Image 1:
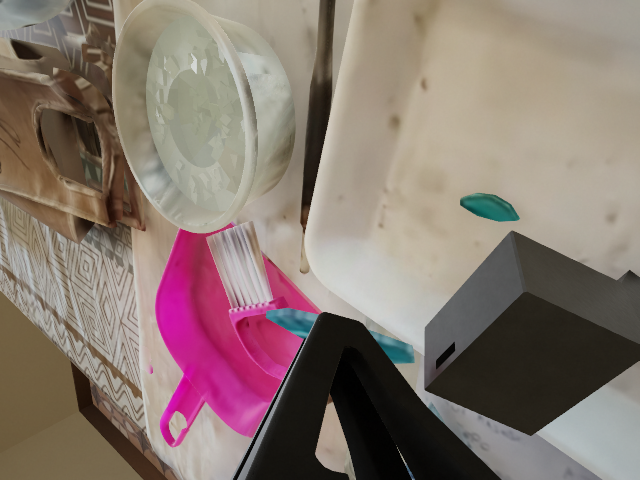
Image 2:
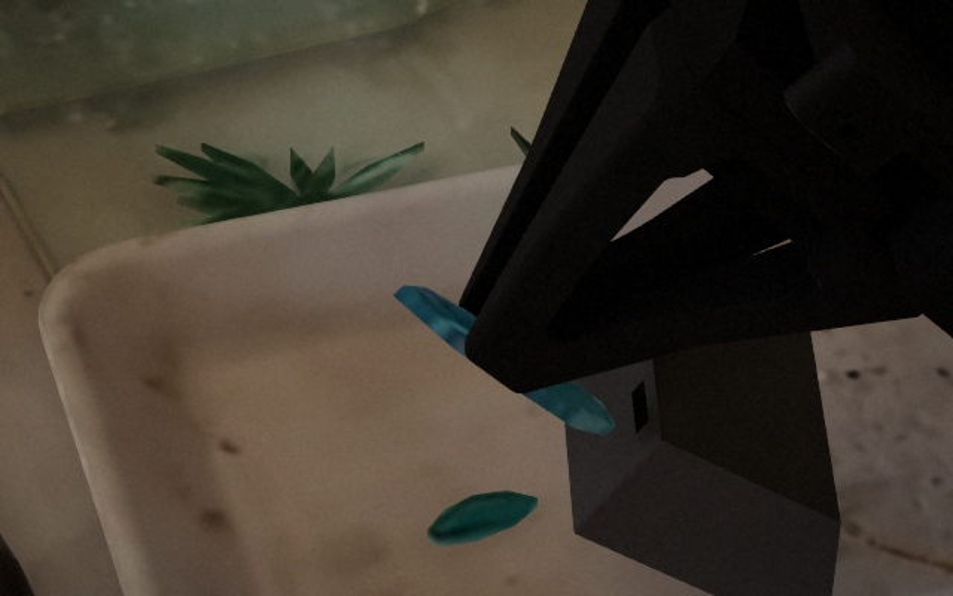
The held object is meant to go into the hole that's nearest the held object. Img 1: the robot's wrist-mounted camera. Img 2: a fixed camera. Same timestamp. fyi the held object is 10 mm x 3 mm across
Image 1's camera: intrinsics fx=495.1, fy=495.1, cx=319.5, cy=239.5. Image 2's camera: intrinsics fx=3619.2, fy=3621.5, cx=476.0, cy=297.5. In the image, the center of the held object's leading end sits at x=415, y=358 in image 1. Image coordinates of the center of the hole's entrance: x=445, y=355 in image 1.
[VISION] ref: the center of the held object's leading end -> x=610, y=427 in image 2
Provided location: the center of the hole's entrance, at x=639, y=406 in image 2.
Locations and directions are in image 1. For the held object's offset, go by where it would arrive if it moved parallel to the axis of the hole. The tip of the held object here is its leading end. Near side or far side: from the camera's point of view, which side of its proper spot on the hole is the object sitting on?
Far side
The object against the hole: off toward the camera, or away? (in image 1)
away
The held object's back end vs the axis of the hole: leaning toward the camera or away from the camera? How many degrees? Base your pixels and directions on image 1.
Toward, 6.7°
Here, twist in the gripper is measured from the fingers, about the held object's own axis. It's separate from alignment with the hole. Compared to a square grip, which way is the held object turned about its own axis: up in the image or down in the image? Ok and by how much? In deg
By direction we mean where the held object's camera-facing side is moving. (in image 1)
Down, 0.1°
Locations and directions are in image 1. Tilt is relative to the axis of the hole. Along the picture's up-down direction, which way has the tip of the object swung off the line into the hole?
Upward
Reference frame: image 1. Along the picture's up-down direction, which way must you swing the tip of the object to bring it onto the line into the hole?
Downward
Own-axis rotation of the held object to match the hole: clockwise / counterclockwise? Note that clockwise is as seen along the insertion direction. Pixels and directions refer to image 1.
Clockwise
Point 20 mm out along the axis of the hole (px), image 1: x=388, y=330
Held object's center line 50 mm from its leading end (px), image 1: x=270, y=313
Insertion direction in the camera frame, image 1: [0.90, 0.41, 0.11]
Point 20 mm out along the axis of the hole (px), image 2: x=549, y=364
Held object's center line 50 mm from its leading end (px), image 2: x=402, y=291
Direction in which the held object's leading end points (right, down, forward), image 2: [0.73, 0.49, 0.47]
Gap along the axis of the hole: 6.3 mm
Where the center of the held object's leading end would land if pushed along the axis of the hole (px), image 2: x=638, y=441
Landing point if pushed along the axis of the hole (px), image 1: x=432, y=365
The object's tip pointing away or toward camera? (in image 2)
away
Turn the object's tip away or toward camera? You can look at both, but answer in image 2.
toward
